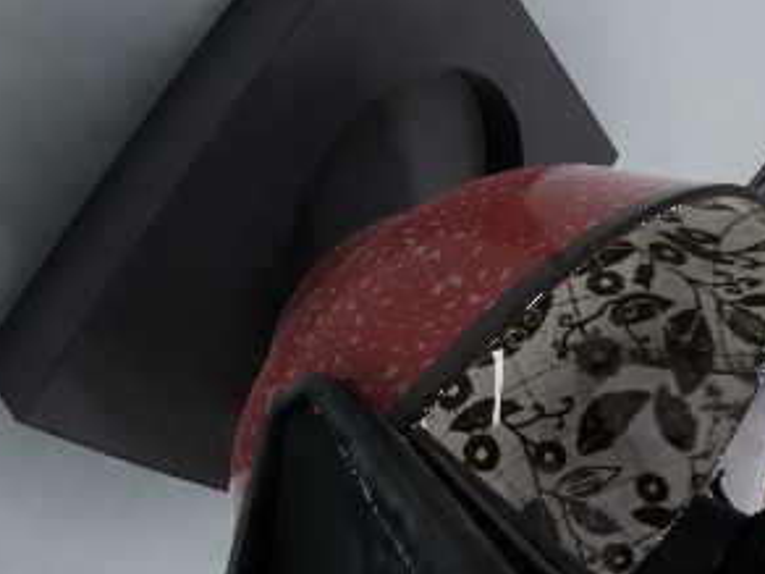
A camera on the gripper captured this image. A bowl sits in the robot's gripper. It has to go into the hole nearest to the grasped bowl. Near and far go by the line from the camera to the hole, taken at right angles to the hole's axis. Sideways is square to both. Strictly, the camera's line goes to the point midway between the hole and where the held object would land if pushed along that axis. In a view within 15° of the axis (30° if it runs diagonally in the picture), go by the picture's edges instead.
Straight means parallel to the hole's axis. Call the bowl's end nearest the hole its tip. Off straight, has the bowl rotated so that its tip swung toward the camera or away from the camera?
Away from the camera
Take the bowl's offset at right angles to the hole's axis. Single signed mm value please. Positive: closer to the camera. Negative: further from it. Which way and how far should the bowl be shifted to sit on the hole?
-8
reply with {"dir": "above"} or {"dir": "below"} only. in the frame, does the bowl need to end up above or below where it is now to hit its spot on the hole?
{"dir": "above"}
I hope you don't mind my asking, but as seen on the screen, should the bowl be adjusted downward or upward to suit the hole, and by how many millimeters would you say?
Upward, 22 mm
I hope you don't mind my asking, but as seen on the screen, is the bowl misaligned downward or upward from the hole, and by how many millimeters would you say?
Downward, 22 mm
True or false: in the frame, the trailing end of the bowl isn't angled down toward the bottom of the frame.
False
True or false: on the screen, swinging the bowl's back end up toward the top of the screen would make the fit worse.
False
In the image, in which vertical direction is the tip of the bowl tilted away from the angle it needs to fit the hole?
Up
